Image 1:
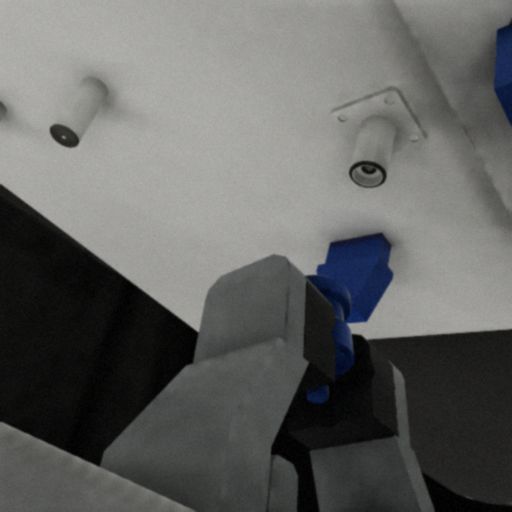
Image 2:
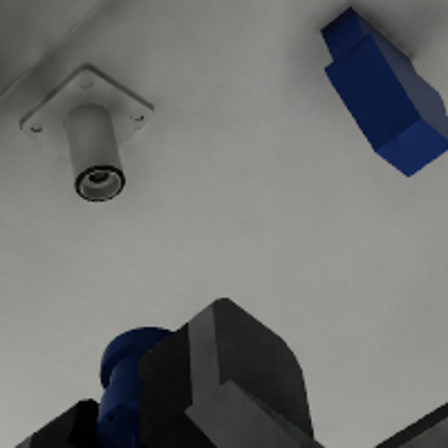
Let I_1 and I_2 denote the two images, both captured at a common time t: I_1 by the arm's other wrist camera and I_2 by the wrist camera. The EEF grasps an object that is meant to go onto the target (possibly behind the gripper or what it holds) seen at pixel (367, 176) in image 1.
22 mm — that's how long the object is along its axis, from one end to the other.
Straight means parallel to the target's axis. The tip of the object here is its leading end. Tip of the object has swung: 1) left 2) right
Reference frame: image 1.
1

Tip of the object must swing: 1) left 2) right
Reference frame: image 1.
2

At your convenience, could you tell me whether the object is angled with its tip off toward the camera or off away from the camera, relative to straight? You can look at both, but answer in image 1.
Away

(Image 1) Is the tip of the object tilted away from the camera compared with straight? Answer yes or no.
yes

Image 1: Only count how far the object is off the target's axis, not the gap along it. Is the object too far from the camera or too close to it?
Too far from the camera, by 2.2 mm.

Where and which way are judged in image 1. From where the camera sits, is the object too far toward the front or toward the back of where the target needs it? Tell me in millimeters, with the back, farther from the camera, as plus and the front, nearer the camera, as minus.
+2.2 mm

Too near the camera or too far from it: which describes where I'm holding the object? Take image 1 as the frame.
Too far from it.

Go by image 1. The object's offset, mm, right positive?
-5.2 mm

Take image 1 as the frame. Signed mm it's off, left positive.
5.2 mm

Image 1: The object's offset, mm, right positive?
-5.2 mm
